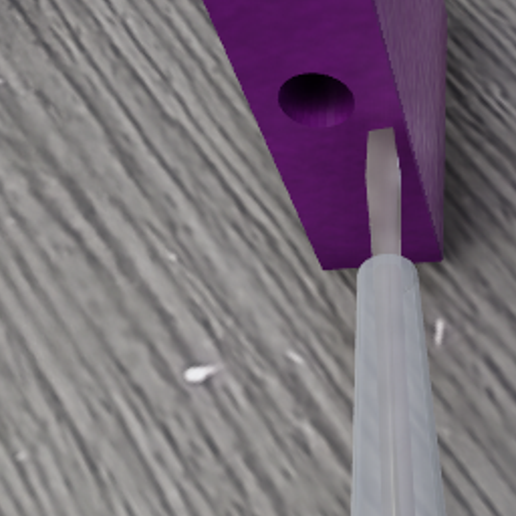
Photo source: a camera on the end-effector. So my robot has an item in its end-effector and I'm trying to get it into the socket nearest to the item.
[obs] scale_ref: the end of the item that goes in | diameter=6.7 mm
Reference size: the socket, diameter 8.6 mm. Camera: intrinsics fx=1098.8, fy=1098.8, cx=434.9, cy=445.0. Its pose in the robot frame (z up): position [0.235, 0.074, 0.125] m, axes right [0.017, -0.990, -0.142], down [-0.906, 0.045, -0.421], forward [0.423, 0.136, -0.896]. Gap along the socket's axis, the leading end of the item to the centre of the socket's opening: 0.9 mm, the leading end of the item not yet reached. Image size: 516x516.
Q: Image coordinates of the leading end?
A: [381, 130]
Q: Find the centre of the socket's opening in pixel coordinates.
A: [316, 101]
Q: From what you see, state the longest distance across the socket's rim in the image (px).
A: 77
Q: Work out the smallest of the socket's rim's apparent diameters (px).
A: 53
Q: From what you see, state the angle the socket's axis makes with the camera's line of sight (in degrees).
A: 48
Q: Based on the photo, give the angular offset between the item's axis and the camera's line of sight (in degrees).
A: 37
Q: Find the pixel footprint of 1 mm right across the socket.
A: 9.0
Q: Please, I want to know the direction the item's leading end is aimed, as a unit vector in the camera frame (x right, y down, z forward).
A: [-0.06, -0.80, 0.60]
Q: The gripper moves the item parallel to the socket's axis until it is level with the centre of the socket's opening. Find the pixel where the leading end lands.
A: [381, 125]
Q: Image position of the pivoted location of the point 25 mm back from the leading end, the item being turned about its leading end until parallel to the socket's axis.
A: [371, 318]
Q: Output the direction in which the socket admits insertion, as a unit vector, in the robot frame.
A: [1.00, 0.00, 0.00]
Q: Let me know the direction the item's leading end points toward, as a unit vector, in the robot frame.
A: [0.98, 0.10, -0.19]
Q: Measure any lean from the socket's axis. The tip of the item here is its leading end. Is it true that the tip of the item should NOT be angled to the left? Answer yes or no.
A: yes
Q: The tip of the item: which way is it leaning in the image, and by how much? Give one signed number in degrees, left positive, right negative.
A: 3°
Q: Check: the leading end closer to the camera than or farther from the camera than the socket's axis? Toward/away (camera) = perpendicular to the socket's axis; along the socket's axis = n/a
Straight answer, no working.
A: farther
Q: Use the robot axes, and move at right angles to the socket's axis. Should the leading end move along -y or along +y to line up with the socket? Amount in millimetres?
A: 6 mm +y
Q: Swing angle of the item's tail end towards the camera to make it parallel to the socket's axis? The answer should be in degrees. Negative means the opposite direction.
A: -12
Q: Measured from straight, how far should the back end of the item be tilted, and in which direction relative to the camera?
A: 12°, away from the camera
